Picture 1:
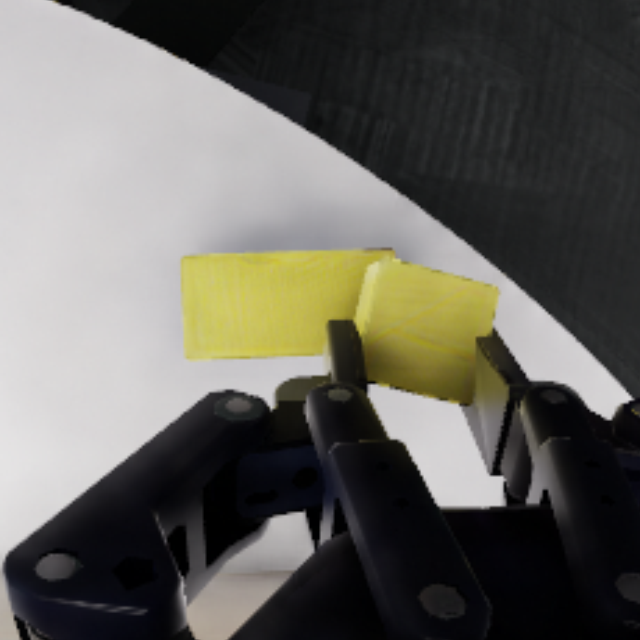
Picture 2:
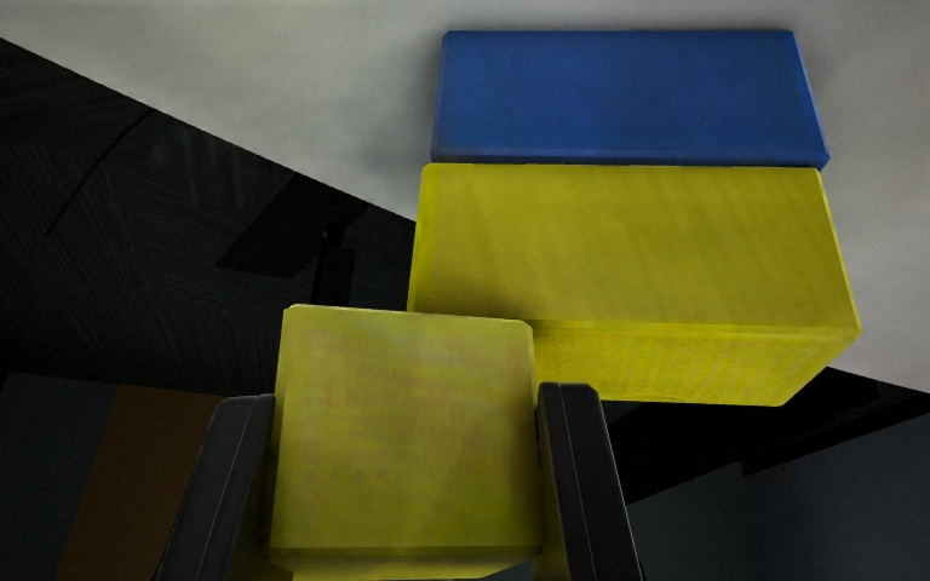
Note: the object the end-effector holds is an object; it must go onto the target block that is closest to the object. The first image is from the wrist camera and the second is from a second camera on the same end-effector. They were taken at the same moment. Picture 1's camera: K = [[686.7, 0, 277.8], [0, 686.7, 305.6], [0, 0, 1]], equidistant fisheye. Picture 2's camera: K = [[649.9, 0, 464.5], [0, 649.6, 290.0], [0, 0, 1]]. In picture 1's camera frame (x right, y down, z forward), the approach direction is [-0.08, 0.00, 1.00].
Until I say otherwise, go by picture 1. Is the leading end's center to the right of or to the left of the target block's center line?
Right
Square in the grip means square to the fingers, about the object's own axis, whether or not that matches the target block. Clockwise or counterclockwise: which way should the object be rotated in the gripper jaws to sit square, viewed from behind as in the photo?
Counterclockwise
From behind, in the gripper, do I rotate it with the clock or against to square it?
against
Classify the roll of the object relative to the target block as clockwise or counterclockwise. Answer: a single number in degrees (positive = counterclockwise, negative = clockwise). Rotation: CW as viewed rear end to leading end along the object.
-16
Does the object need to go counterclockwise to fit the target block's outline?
Yes
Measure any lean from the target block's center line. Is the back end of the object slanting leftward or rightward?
It slants leftward.
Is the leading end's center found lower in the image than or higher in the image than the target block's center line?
Lower
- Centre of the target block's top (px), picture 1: (292, 304)
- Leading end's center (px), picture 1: (408, 330)
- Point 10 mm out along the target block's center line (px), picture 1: (295, 304)
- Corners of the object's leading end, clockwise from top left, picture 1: (367, 263), (472, 290), (446, 395), (341, 369)
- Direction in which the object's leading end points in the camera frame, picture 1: [0.01, 0.01, 1.00]
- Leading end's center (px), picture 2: (397, 356)
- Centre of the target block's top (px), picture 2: (614, 369)
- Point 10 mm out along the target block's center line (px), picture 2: (618, 435)
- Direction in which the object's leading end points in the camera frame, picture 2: [-0.04, -0.88, 0.47]
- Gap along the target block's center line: 2.7 mm
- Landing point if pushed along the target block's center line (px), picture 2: (399, 339)
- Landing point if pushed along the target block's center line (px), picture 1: (405, 329)
